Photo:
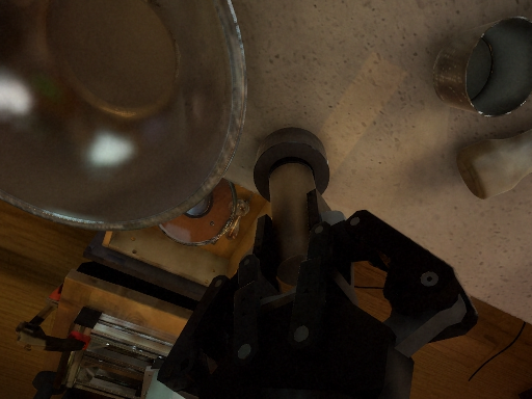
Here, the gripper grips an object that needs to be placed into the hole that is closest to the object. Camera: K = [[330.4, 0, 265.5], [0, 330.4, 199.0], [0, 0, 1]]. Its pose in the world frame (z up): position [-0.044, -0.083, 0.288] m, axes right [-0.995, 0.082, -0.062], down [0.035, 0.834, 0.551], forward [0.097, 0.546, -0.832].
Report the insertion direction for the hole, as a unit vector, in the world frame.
[0.00, 0.00, -1.00]
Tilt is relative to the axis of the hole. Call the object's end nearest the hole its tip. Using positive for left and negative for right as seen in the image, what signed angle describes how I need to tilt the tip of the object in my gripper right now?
-6°
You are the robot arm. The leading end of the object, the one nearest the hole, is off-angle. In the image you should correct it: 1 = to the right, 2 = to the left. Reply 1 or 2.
1
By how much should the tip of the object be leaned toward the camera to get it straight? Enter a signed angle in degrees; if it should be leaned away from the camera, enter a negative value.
-10°
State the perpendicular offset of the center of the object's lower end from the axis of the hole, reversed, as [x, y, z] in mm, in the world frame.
[-0.3, 1.6, 0.0]
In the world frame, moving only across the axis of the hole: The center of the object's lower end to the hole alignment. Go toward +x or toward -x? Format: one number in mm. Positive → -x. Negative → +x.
0.3
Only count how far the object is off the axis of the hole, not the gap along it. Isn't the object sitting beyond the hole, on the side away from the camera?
No
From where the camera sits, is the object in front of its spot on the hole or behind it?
in front
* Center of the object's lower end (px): (290,178)
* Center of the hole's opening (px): (291,177)
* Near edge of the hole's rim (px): (291,156)
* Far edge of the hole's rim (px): (291,196)
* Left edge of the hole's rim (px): (268,177)
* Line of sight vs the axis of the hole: 30 degrees
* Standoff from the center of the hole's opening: 4.8 mm
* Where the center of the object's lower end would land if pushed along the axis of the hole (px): (290,175)
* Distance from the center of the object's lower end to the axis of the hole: 1.6 mm
